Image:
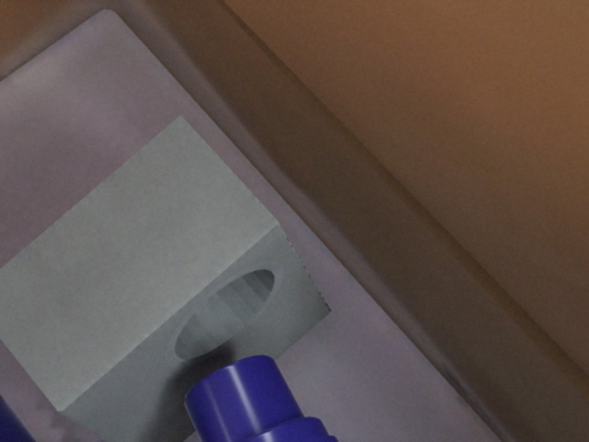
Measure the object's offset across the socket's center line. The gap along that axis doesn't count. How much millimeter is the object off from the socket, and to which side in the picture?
9.7 mm to the left
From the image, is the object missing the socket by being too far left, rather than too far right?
Yes
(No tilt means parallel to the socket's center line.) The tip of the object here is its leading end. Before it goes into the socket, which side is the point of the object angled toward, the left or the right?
It's angled toward the right.
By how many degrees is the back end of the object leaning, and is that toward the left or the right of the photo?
13.8°, toward the left.
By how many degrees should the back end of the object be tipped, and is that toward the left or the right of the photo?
13.8°, toward the right.
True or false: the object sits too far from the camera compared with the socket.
True
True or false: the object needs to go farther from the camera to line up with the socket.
False
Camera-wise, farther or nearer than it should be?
Farther
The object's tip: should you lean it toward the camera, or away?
away
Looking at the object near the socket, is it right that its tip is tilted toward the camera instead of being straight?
Yes
